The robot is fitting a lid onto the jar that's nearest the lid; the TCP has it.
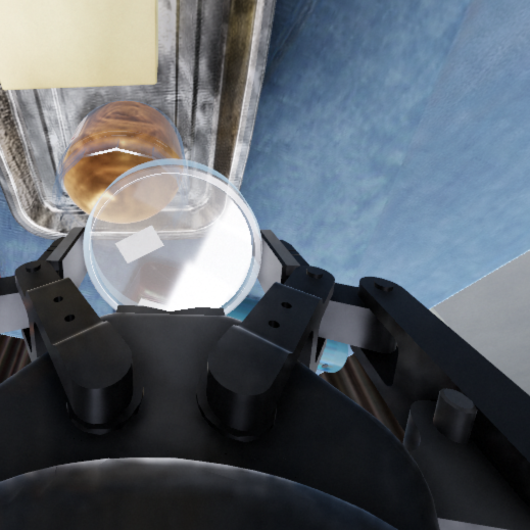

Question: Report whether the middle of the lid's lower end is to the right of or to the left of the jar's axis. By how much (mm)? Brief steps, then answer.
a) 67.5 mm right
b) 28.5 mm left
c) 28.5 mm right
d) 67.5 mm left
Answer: Leading end at x=171, y=239, jar at x=120, y=205
Gap along the axis ≈ 26.7 mm
Pushed straight on, it lands at x=169, y=205
Its miss has a component of 48.4 px right
Scale that way ≈ 1.7 px/mm
Offset = 48.4 / 1.7 = 28.5 mm
=> c
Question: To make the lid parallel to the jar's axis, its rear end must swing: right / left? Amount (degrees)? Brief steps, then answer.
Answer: Leading end at x=171, y=239
10 mm back along its center line: x=171, y=248
If it were straight, that would be at x=172, y=254
The difference has a component of 1.8 px left
At about 2.08 px/mm, that's 1.8 / 2.08 = 0.9 mm
Its rear end leans asin(0.9 / 10) = 5° that way, so its leading end points right
=> Right, 5°
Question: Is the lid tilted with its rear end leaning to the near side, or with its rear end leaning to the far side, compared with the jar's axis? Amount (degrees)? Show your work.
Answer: Leading end at x=171, y=239
10 mm back along its center line: x=171, y=248
If it were straight, that would be at x=172, y=254
The difference has a component of 5.1 px to the near side
At about 1.44 px/mm, that's 5.1 / 1.44 = 3.5 mm
Its rear end leans asin(3.5 / 10) = 20° that way, so its leading end points to the far side
=> Near side, 20°
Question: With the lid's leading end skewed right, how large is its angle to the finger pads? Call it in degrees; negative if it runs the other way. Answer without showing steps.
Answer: 1
